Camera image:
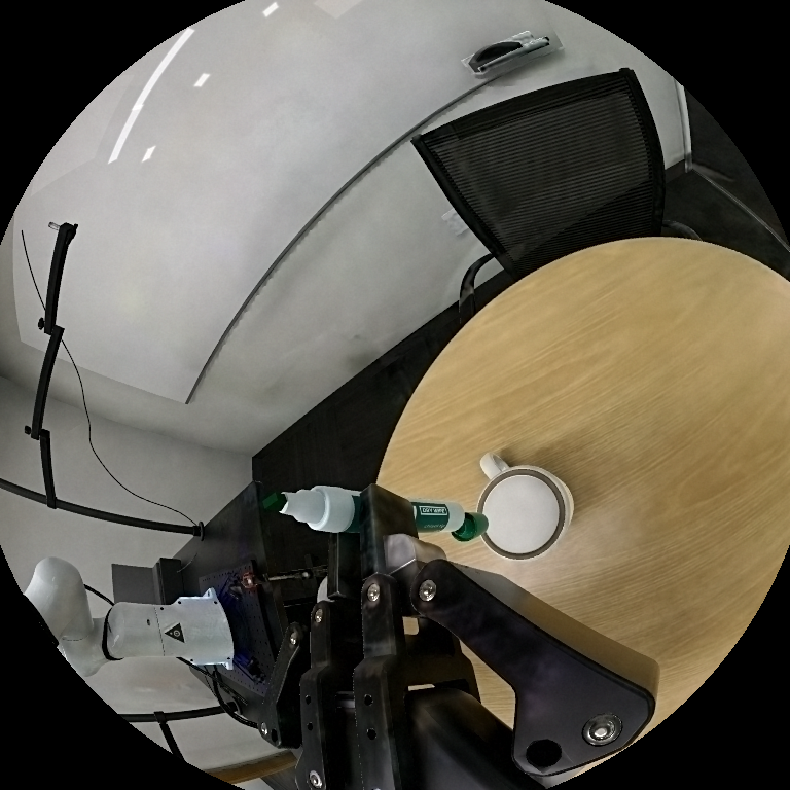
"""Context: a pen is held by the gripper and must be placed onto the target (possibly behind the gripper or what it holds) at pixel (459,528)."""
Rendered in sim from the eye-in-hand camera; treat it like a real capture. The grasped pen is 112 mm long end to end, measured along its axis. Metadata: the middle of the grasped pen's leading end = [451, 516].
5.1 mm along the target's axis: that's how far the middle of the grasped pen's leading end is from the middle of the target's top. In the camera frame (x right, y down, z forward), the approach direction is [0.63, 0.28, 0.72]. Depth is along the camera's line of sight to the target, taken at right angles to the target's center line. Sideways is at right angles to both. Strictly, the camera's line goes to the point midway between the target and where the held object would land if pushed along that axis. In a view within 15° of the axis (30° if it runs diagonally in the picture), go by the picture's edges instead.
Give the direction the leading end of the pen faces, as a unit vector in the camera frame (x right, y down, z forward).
[0.65, 0.34, 0.68]
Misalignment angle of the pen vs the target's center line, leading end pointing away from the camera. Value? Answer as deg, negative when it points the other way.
-1
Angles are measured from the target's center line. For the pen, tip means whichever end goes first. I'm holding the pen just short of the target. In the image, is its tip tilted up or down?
Down
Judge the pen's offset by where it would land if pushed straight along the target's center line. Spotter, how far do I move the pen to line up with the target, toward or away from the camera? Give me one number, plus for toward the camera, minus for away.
+1.4 mm
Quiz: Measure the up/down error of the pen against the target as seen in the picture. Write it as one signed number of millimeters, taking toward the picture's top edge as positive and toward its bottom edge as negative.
+7.9 mm
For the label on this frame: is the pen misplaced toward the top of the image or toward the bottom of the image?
Top
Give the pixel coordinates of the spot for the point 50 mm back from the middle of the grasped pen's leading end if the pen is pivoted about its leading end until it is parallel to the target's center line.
[397, 521]
